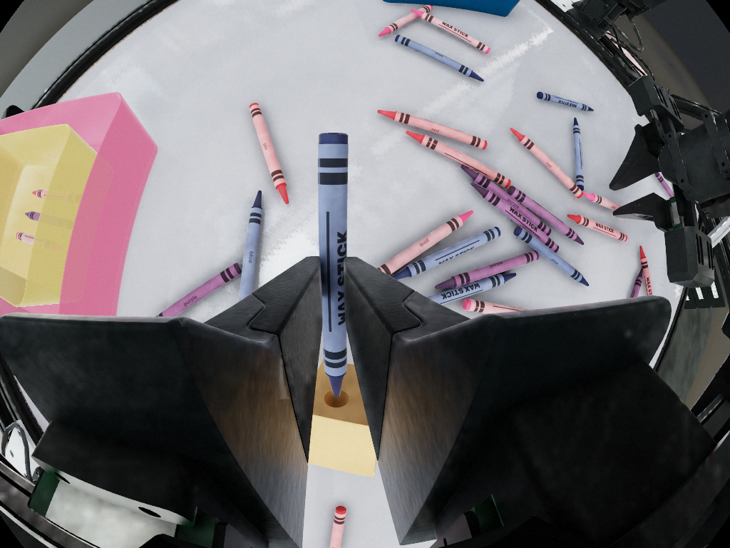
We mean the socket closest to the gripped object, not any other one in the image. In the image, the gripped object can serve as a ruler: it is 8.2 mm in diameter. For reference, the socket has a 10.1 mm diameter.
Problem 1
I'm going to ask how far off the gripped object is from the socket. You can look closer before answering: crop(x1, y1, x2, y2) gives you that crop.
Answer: crop(280, 320, 400, 440)
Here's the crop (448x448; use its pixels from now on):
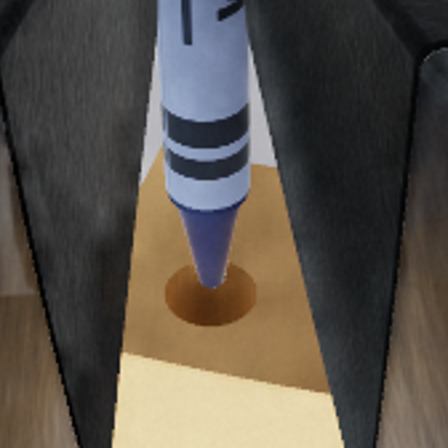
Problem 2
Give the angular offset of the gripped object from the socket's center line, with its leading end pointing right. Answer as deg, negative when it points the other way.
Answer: 0.0
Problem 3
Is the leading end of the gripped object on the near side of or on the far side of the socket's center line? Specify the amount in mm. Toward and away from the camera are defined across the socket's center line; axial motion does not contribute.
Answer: Near side, 2.5 mm
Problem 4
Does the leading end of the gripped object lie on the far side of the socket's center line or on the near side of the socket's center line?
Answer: Near side
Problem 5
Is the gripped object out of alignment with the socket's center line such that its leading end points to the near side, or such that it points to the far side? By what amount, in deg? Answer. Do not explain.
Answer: Near side, 0.2°
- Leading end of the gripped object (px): [212, 282]
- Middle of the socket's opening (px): [210, 292]
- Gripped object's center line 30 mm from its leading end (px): [203, 53]
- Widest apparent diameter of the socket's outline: 93 px
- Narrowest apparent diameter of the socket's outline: 66 px
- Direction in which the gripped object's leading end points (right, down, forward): [-0.03, 0.92, 0.39]
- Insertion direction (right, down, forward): [-0.03, 0.92, 0.40]
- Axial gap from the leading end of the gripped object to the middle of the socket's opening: 4.3 mm
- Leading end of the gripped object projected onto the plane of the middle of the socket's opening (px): [213, 308]
